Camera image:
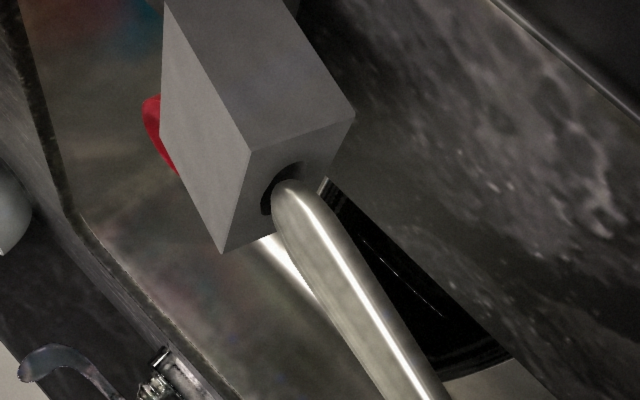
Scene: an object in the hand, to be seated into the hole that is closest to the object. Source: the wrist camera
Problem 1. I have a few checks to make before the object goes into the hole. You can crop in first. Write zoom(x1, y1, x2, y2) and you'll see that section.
zoom(130, 60, 470, 400)
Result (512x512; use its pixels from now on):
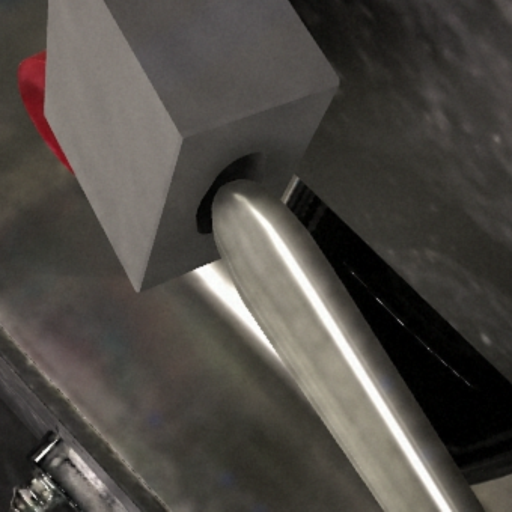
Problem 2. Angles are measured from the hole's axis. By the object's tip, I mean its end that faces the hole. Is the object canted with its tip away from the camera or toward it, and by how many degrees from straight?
Tip toward the camera, 2.1°
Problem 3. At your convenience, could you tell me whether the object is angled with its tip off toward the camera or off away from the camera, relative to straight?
Toward
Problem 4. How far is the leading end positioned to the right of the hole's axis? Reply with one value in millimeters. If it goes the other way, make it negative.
-0.5
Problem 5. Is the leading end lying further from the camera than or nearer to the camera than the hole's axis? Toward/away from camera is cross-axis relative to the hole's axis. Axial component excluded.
Nearer
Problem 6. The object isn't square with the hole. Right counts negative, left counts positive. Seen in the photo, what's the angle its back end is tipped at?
-3.2°
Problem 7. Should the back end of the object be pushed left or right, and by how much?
Left, 3.2°
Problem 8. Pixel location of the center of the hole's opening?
[230, 195]
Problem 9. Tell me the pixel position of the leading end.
[221, 188]
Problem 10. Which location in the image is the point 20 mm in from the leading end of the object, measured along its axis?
[304, 314]
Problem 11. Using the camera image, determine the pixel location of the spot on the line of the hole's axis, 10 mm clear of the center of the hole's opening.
[264, 254]
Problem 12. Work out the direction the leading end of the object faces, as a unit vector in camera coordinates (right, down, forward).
[-0.54, -0.80, 0.27]
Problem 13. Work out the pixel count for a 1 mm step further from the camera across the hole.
2.5
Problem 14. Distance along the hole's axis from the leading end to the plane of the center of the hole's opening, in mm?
1.7 mm
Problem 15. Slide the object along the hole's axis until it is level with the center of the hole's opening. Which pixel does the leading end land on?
[215, 178]
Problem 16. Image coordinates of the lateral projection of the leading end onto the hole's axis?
[235, 205]
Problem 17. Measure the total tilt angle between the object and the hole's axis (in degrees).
3.8
